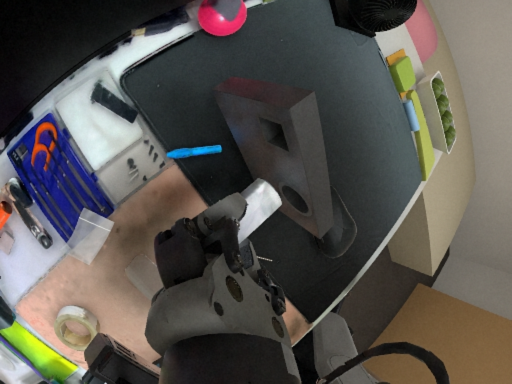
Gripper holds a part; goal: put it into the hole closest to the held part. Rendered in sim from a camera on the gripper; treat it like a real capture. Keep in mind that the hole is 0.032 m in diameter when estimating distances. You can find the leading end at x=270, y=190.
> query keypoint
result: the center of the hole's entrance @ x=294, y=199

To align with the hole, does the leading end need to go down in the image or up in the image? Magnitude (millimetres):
Down, 20.2 mm
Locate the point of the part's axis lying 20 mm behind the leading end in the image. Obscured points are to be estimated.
x=253, y=205
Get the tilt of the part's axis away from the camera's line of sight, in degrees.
72°
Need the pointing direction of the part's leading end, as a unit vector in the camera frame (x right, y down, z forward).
[0.73, -0.64, 0.26]
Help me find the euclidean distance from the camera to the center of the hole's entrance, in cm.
21.1 cm
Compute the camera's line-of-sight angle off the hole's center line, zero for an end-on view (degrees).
70°
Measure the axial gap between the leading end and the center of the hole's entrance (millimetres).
10.8 mm
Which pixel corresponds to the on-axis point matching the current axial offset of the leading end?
x=286, y=207
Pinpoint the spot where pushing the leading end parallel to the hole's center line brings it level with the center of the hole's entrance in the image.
x=279, y=182
